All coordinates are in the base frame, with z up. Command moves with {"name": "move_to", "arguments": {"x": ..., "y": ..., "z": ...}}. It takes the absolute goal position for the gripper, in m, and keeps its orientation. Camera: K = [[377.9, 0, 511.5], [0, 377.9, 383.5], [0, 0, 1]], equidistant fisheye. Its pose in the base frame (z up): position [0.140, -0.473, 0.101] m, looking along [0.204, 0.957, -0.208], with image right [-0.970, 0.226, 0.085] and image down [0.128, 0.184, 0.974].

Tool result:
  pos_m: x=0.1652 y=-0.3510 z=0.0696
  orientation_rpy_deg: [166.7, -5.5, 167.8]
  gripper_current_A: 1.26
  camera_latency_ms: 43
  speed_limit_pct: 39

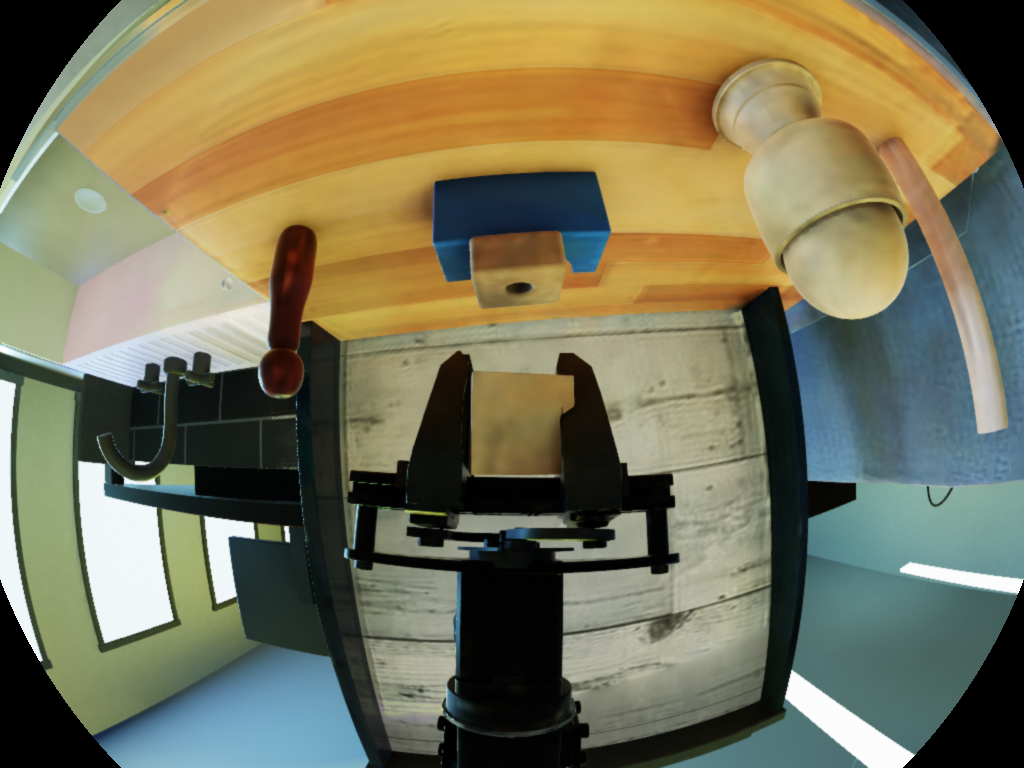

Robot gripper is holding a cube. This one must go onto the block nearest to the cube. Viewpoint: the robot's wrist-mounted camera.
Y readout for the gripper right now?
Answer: -0.3510 m
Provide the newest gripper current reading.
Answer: 1.26 A
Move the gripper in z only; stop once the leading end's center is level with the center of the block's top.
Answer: {"name": "move_to", "arguments": {"x": 0.1652, "y": -0.3510, "z": 0.0384}}
